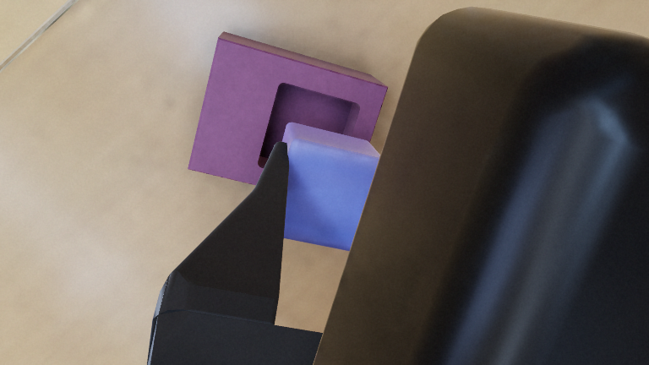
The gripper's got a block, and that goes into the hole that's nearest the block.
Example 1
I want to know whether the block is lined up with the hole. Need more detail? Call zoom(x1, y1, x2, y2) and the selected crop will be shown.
zoom(170, 40, 420, 290)
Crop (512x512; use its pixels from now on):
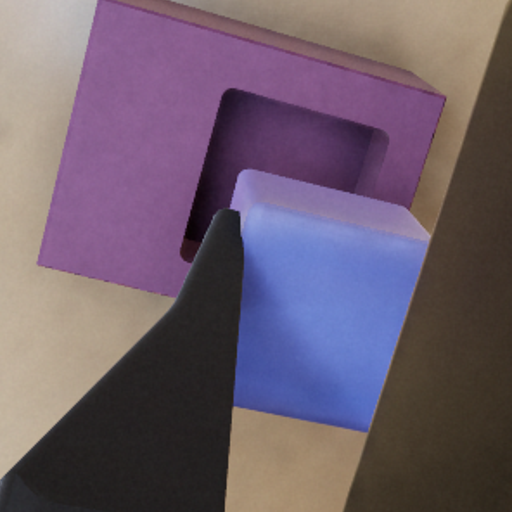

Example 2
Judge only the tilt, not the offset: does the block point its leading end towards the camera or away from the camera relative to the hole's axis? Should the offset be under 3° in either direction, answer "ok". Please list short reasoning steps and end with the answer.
Leading end at (301, 273)
20 mm back along its center line: (317, 312)
If it were straight, that would be at (316, 315)
The difference has a component of 2.3 px towards the camera
At about 6.35 px/mm, that's 2.3 / 6.35 = 0.4 mm
Its rear end leans asin(0.4 / 20) = 1° that way, so its leading end points away from the camera
Final answer: ok

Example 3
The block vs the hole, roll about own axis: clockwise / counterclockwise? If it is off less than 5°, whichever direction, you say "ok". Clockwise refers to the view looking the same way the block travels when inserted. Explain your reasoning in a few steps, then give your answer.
Across its leading end, its midline runs from (217, 254) to (383, 292)
Matched to the hole, that would run from (217, 252) to (383, 293)
So it's rolled about 1° counterclockwise
Final answer: ok

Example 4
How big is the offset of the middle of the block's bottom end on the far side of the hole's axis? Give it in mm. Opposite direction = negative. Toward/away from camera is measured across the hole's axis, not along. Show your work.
Leading end at (301, 273), hole at (284, 196)
Gap along the axis ≈ 27.2 mm
Pushed straight in, it lands at (286, 228)
Its miss has a component of 30.5 px away from the camera
Scale that way ≈ 5.19 px/mm
Offset = 30.5 / 5.19 = 5.9 mm
Final answer: 5.9

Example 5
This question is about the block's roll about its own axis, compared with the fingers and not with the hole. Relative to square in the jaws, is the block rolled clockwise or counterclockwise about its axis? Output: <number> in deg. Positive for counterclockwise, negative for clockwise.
0

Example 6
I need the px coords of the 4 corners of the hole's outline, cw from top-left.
(224, 85), (392, 132), (339, 299), (177, 260)

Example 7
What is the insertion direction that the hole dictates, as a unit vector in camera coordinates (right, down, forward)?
[-0.12, -0.33, 0.94]

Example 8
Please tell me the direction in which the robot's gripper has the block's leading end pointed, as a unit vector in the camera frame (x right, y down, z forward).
[-0.13, -0.30, 0.94]

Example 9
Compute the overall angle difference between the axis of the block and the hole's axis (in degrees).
1
